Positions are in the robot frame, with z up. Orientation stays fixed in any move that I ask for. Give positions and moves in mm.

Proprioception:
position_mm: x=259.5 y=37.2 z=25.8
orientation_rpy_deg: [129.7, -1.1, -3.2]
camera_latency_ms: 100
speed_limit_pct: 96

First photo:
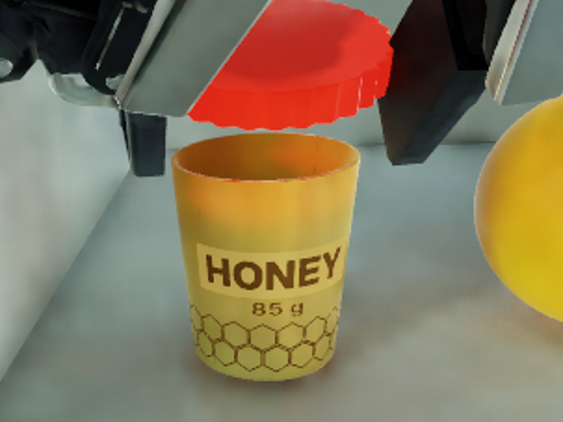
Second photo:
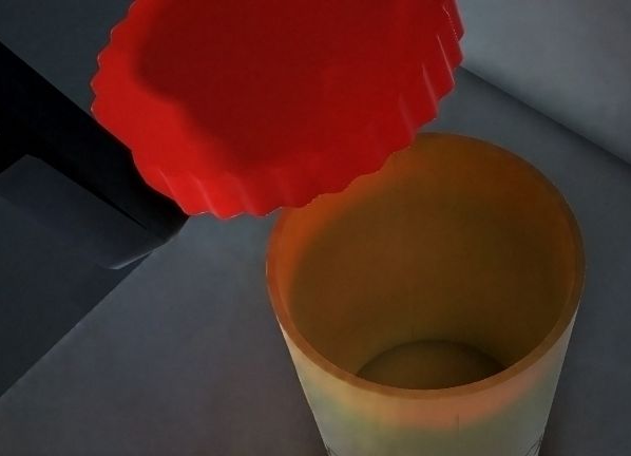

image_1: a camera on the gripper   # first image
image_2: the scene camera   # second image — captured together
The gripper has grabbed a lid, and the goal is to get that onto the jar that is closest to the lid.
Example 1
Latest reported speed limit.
96%
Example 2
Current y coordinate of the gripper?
37.2 mm
